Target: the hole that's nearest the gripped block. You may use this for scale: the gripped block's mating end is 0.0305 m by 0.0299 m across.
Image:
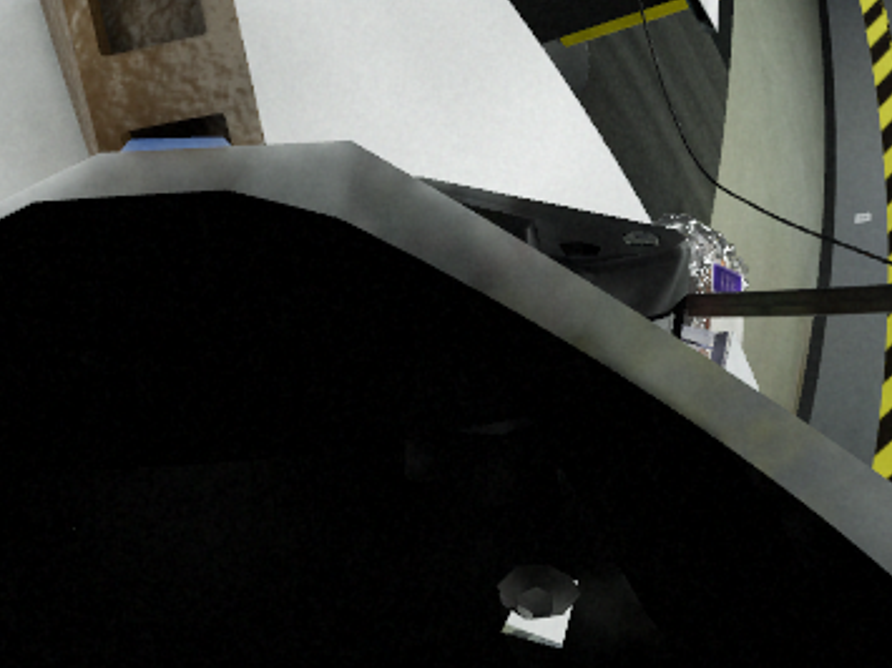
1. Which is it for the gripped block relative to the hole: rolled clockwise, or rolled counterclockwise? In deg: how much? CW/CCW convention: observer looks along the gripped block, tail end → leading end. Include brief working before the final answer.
Across its leading end, its midline runs from [129, 190] to [228, 185]
Matched to the hole, that would run from [131, 198] to [227, 176]
So it's rolled about 10° clockwise
So: clockwise, 10°
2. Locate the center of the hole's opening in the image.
[184, 174]
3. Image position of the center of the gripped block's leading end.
[179, 187]
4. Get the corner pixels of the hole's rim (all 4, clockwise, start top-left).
[119, 133], [225, 109], [248, 215], [145, 235]
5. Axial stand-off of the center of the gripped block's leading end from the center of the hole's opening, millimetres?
Can't tell exactly from nearly end-on: probably 2 to 25 mm. A side view would settle it.
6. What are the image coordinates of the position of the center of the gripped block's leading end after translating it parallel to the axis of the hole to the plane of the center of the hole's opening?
[182, 179]
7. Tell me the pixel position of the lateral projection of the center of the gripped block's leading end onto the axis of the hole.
[181, 182]
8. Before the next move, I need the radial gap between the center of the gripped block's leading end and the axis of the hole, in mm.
1.7 mm
